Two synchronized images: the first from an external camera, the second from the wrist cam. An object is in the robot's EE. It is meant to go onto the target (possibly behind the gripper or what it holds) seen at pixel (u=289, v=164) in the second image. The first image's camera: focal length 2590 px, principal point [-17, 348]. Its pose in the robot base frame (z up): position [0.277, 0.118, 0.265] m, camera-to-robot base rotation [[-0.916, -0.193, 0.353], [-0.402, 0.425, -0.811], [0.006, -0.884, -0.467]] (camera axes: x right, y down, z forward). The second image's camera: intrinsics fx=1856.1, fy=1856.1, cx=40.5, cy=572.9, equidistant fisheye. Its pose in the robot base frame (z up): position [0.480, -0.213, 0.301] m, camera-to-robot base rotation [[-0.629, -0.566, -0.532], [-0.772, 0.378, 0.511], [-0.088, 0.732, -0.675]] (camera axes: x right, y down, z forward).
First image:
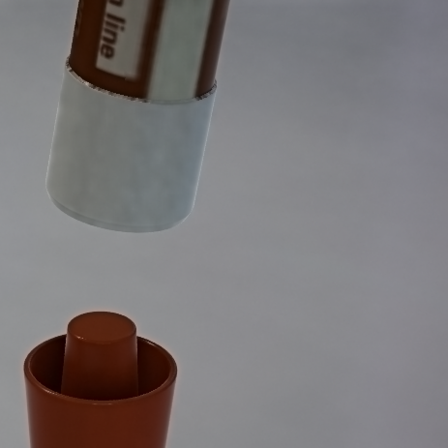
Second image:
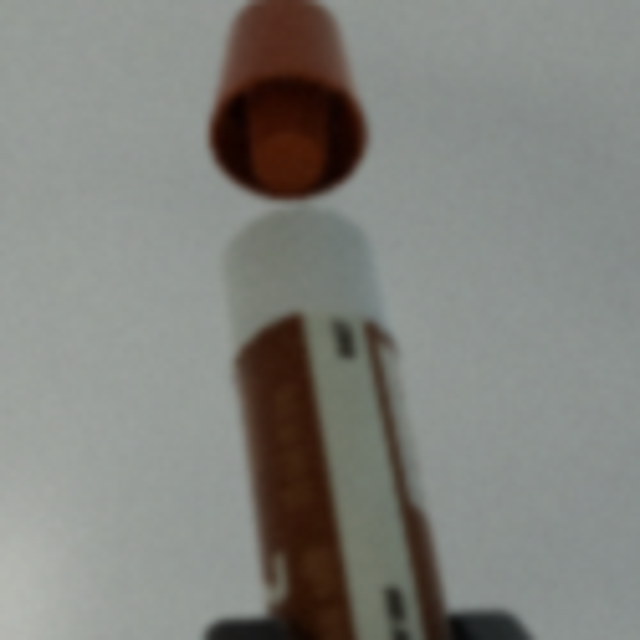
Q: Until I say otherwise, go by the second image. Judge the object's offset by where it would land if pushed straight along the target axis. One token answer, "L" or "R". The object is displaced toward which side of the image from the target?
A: R

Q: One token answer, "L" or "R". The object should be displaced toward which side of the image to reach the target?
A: L

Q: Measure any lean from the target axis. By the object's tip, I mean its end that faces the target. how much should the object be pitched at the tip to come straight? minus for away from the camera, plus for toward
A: -4°

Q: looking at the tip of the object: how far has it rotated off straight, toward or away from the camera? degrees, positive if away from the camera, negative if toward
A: -4°

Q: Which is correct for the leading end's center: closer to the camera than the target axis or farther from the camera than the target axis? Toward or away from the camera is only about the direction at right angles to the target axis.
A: Farther

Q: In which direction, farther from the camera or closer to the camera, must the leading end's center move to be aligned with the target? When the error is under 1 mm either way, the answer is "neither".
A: Closer

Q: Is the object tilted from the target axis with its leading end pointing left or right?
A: Left
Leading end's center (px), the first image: [118, 201]
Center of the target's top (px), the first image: [101, 325]
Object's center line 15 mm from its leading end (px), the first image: [138, 85]
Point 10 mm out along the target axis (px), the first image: [104, 251]
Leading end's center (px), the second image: [297, 263]
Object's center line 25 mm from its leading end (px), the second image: [325, 426]
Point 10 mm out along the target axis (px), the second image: [290, 214]
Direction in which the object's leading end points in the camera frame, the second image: [-0.02, -0.78, 0.63]
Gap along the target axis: 17 mm
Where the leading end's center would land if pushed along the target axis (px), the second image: [294, 175]
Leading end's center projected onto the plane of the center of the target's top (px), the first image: [113, 329]

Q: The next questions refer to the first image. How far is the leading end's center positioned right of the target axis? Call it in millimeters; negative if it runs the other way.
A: 1

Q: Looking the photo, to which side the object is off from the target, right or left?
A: Right
